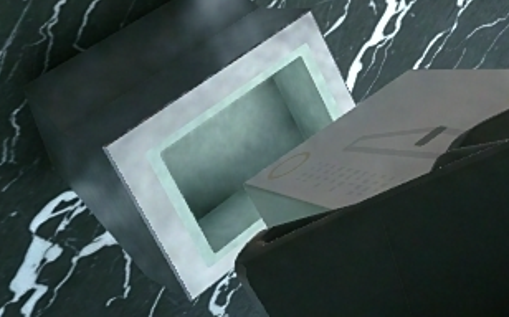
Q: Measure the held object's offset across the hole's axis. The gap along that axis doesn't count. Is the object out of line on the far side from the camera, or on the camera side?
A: On the camera side, 10.4 mm.

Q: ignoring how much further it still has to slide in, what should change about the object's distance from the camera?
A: make it farther

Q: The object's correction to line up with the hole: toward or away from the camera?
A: Away

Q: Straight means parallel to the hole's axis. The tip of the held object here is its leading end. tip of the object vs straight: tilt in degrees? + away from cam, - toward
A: +10°

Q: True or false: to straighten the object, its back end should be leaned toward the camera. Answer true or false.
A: false
